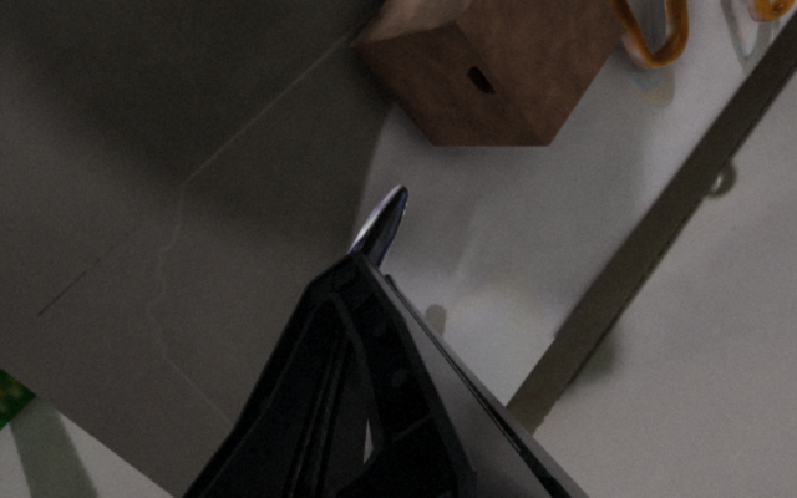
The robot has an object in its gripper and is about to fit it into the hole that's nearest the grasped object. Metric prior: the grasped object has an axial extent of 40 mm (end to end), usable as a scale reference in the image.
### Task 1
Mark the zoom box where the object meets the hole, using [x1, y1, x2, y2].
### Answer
[240, 0, 560, 320]
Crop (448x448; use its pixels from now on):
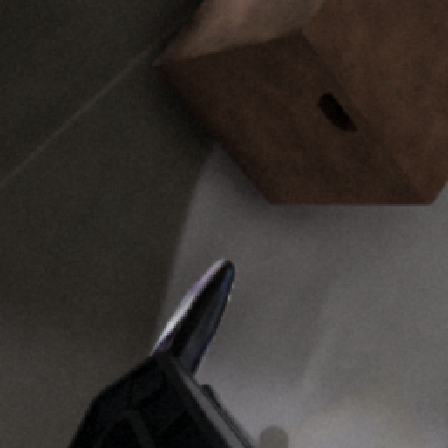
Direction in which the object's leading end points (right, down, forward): [0.41, -0.80, 0.43]
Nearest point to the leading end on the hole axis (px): [223, 267]

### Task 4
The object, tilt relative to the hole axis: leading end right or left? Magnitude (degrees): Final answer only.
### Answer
7 degrees left
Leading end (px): [224, 263]
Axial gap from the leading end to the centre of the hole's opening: 33.6 mm
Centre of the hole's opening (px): [335, 113]

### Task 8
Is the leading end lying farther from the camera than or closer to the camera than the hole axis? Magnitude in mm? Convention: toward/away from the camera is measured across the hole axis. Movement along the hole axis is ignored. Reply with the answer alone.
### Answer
1.9 mm closer

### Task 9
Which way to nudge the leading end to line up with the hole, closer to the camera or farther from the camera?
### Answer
Farther
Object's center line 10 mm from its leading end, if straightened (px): [187, 312]

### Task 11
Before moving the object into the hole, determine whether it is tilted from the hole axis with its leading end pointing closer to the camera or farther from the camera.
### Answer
Farther

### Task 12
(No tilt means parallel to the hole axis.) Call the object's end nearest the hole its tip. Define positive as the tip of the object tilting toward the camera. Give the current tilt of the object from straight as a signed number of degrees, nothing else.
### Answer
-11
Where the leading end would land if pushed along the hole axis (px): [337, 107]
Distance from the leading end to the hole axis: 2.0 mm
